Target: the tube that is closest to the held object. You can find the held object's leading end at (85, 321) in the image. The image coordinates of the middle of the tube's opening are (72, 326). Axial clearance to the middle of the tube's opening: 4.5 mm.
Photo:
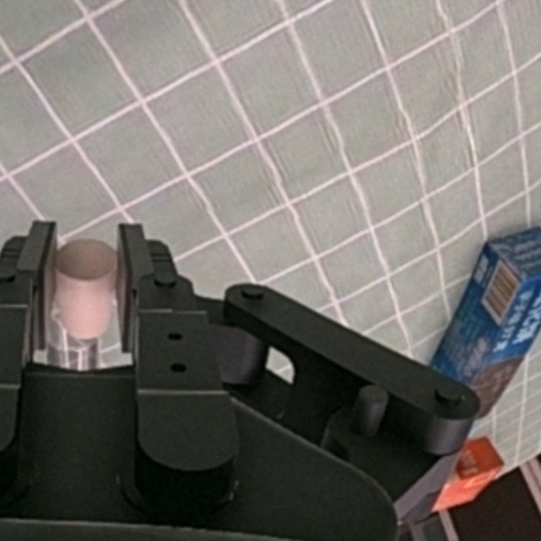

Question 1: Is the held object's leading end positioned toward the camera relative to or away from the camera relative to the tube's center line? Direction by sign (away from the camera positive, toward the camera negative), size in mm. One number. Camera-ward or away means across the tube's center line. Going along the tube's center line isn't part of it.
-2

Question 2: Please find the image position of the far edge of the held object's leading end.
(84, 304)

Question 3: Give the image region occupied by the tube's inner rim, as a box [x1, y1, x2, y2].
[46, 308, 98, 346]

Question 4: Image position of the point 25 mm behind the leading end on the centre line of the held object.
(86, 265)

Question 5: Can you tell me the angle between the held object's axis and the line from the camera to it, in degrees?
42 degrees

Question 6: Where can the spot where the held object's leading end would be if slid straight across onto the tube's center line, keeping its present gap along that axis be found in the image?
(71, 317)

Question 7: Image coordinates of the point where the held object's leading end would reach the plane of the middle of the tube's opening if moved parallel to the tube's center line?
(85, 330)

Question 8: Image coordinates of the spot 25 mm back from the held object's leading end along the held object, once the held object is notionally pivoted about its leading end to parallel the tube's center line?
(85, 265)
